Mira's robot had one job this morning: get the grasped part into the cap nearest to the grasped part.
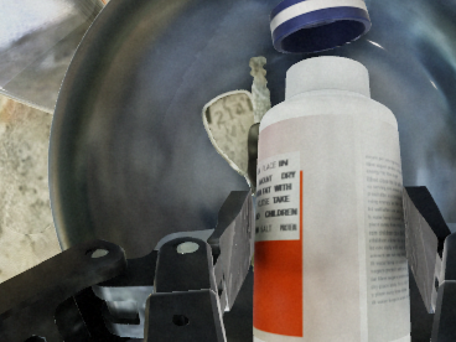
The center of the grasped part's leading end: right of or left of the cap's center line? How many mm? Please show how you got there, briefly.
Leading end at (327, 76), cap at (323, 37)
Gap along the axis ≈ 15.9 mm
Pushed straight in, it lands at (318, 38)
Its miss has a component of 4.6 px left
Scale that way ≈ 2.53 px/mm
Offset = 4.6 / 2.53 = 1.8 mm
Answer: 1.8 mm left

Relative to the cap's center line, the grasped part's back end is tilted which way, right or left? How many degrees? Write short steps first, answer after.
Leading end at (327, 76)
50 mm back along its center line: (329, 207)
If it were straight, that would be at (356, 204)
The difference has a component of 24.9 px left
At about 2.83 px/mm, that's 24.9 / 2.83 = 8.8 mm
Its back end leans asin(8.8 / 50) = 10° that way, so its leading end points right
Answer: 10 degrees left

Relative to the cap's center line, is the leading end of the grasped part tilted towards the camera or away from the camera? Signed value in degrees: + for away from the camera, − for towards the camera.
16
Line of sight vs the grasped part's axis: 63 degrees
